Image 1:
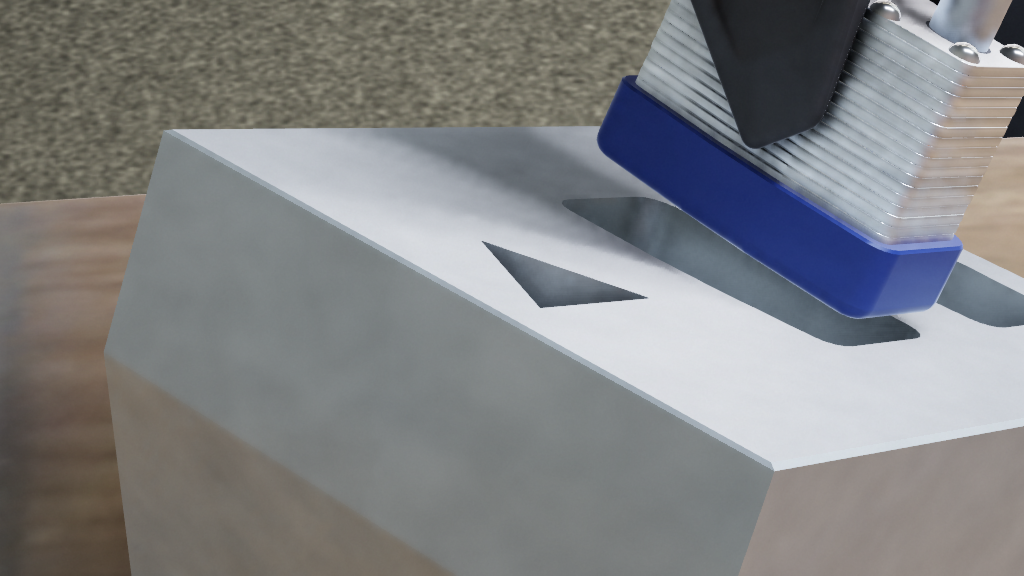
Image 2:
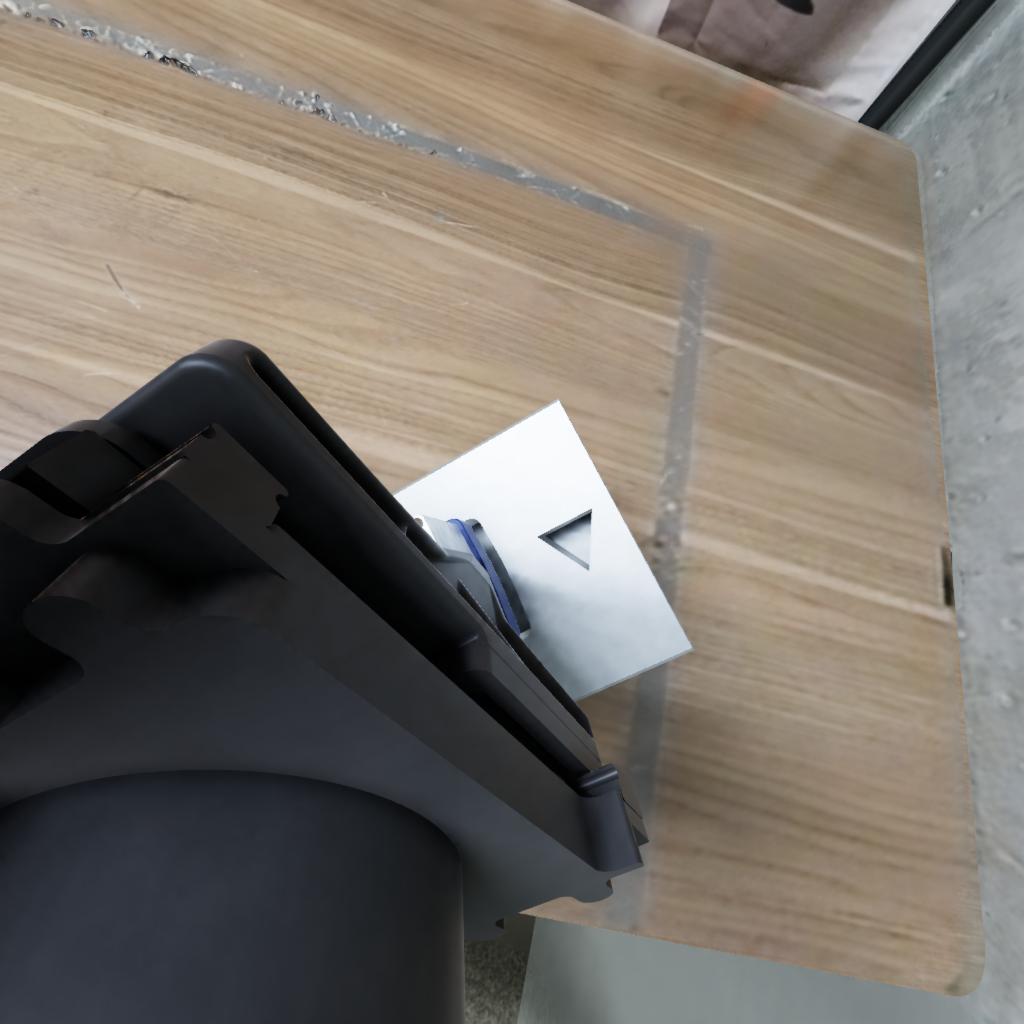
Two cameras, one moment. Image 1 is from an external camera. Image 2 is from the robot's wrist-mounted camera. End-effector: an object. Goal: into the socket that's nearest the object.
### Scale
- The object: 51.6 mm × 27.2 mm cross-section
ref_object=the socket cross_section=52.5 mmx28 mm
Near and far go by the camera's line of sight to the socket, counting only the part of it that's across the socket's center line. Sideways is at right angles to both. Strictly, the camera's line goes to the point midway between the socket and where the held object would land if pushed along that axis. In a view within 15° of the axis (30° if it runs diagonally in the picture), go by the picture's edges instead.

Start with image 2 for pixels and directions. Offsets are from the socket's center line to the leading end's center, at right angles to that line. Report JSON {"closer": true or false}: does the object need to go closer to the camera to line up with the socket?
{"closer": true}
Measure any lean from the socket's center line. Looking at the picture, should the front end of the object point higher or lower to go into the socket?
higher
